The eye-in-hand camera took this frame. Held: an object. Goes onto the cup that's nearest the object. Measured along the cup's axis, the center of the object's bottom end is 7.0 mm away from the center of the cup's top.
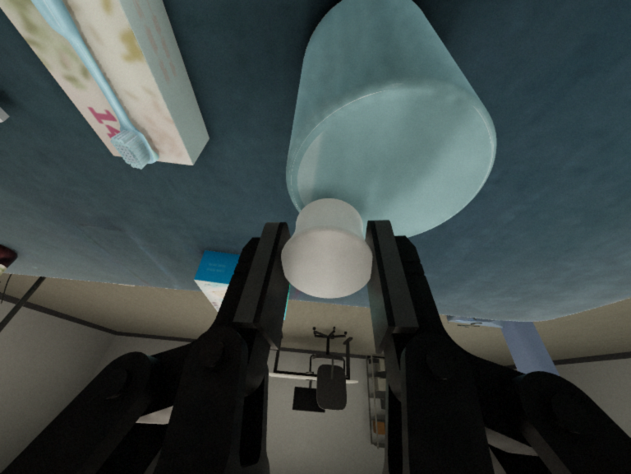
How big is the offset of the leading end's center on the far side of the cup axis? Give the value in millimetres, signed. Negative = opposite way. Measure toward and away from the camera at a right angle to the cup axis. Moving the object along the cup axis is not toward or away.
13.4
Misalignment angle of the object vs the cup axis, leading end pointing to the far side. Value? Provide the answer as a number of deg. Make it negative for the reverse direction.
18
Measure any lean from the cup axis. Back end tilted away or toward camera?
toward
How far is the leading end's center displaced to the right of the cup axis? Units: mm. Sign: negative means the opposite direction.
-20.4
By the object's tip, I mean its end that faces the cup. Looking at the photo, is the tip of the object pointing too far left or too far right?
It's pointing too far left.
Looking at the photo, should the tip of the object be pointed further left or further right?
It should be pointed further right.
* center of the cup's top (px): (380, 189)
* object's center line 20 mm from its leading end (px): (326, 261)
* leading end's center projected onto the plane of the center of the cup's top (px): (329, 216)
